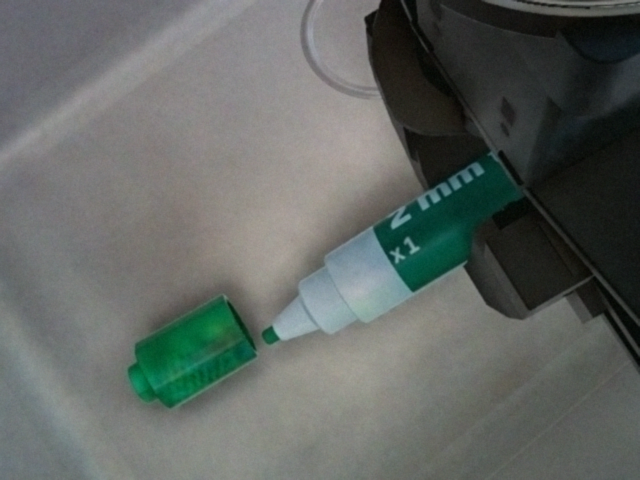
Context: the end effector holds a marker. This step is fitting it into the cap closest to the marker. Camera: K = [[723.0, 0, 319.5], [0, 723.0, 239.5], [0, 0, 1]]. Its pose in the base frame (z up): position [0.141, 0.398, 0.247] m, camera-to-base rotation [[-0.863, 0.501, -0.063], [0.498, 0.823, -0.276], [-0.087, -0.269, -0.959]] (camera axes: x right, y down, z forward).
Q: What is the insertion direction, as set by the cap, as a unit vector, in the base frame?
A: [1.00, 0.00, 0.00]

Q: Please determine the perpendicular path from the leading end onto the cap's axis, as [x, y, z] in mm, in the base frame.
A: [0.0, -6.2, -3.1]

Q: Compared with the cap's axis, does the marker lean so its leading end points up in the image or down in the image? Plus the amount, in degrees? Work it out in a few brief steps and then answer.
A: Leading end at [265, 339]
50 mm back along its center line: [456, 221]
If it were straight, that would be at [453, 228]
The difference has a component of 5.5 px up in the image
At about 4.54 px/mm, that's 5.5 / 4.54 = 1.2 mm
Its back end leans asin(1.2 / 50) = 1° that way, so its leading end points down in the image
Answer: down, 1°

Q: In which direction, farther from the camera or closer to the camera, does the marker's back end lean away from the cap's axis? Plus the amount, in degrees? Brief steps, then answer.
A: If it were straight, the marker would be seen about 86° from end-on
It's seen about 71° from end-on
Its back end leans 86 - 71 = 15° closer to the camera, so its leading end points farther from the camera
Answer: closer, 15°

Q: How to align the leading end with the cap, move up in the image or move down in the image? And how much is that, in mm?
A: up, 5.4 mm

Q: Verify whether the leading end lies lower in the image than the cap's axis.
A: yes

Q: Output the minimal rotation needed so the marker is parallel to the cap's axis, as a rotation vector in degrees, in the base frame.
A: [0, -15, 2]

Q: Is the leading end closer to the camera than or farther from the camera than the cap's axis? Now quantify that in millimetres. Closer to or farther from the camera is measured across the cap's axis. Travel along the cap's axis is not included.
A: Hard to tell from this view: probably between 12.0 mm closer and 1.0 mm closer. A closer look or another angle would help.
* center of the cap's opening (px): [241, 325]
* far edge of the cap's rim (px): [244, 324]
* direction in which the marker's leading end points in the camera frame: [-0.83, 0.53, 0.20]
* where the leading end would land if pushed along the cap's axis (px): [252, 346]
